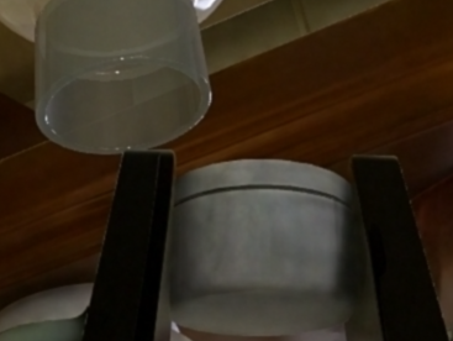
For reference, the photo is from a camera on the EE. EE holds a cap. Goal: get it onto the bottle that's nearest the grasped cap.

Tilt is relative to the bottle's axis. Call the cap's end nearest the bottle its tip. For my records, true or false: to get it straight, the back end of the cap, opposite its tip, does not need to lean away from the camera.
True
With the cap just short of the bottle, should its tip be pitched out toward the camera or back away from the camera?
Back away from the camera
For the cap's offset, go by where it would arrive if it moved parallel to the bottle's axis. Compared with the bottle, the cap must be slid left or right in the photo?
Left
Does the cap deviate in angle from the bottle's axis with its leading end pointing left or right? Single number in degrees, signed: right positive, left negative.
+11
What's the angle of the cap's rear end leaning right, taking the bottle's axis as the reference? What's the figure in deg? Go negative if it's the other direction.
-11
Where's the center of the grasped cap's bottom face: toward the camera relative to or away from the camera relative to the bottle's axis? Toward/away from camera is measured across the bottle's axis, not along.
Away
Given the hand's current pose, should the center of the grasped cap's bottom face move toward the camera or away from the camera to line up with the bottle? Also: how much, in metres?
Toward, 0.0031 m
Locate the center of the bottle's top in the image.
(125, 110)
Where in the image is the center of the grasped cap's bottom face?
(258, 196)
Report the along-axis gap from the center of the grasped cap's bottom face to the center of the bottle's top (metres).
0.0156 m
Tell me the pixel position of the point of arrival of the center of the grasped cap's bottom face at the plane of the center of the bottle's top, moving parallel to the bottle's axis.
(238, 102)
